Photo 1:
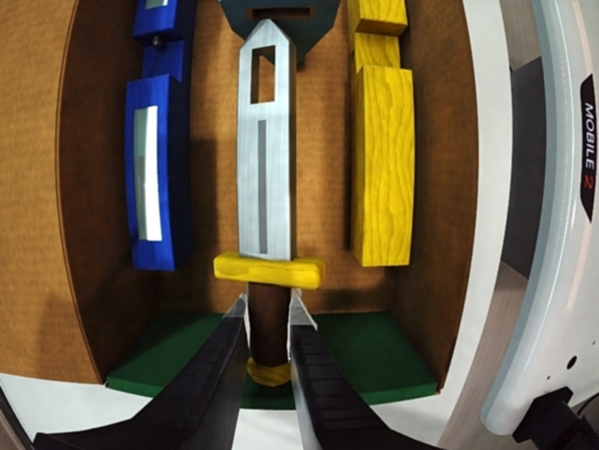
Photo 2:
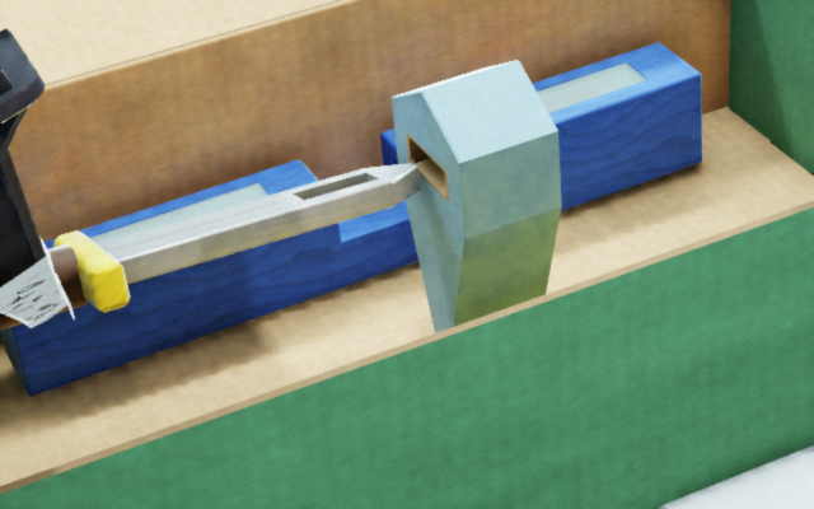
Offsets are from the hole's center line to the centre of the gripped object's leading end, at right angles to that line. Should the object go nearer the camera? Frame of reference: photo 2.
Yes
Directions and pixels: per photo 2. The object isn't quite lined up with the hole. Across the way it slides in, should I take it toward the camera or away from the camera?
toward
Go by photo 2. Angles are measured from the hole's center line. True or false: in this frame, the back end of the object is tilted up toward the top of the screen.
True
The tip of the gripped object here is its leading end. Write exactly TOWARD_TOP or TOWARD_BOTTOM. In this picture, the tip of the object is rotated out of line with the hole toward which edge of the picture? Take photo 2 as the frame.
TOWARD_BOTTOM
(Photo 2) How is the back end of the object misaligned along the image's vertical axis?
Tilted up
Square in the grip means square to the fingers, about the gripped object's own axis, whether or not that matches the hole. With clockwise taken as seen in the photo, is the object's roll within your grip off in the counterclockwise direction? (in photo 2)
Yes
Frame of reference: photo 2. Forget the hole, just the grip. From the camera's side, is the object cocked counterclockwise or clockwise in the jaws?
counterclockwise
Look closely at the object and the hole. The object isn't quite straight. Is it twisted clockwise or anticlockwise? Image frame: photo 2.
anticlockwise
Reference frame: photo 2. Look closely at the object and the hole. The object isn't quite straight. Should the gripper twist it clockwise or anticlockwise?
clockwise
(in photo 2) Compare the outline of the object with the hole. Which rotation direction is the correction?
Clockwise
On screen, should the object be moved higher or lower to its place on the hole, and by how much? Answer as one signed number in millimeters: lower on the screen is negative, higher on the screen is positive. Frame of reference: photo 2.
+1.4 mm
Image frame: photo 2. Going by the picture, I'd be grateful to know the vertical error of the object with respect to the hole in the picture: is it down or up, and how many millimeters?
Down, 1.4 mm
